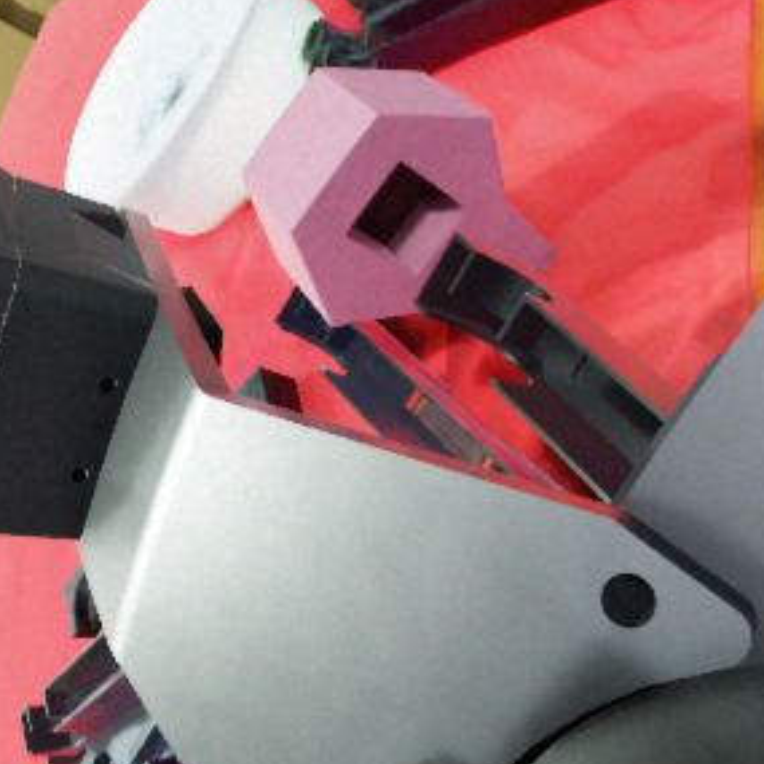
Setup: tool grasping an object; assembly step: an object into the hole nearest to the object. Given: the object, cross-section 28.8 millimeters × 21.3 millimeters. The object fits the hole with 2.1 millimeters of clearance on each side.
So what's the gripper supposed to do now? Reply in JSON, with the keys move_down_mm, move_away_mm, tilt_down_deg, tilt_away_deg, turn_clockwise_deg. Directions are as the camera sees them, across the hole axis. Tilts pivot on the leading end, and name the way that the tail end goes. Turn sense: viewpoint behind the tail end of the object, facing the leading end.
{"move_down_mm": -0.8, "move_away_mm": -2.4, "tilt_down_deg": 0, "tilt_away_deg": 5, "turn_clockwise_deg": 8}
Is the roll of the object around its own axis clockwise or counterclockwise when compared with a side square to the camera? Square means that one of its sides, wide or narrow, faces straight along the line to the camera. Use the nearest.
counterclockwise
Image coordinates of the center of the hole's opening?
[408, 221]
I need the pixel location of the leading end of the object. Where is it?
[472, 283]
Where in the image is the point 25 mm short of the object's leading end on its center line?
[519, 326]
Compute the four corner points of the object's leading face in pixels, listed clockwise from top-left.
[454, 231], [528, 265], [488, 329], [412, 303]
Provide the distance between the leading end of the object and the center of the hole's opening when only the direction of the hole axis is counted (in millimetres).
35.8
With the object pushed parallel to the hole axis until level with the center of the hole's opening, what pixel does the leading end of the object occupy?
[410, 227]
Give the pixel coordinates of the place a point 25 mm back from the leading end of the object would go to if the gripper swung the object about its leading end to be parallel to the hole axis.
[523, 329]
